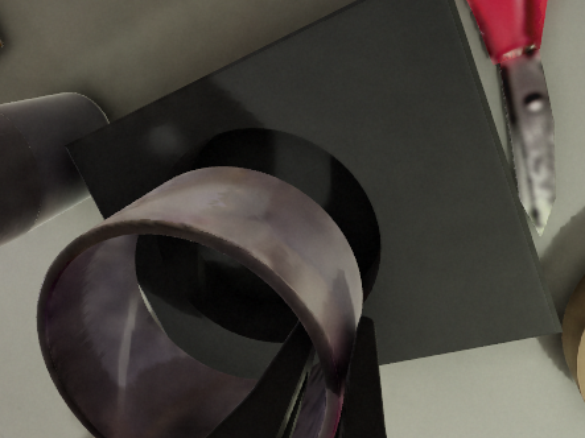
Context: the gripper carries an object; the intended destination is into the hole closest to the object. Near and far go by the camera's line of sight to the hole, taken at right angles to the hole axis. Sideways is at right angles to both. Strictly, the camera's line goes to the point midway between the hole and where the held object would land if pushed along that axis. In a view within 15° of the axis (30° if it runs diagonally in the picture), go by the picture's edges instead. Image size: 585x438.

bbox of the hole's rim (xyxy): [155, 128, 379, 342]
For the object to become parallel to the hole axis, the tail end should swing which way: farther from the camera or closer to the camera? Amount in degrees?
closer, 1 degree
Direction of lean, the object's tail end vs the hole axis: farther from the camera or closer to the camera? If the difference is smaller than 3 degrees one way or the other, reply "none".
none
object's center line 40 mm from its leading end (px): (182, 364)
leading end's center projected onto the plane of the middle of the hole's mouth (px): (253, 260)
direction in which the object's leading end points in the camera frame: [0.29, -0.35, 0.89]
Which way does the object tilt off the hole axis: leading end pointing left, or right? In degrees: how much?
0 degrees
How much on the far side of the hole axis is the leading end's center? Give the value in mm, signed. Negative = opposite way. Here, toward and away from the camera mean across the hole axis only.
7
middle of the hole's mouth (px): (260, 243)
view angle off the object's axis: 36 degrees
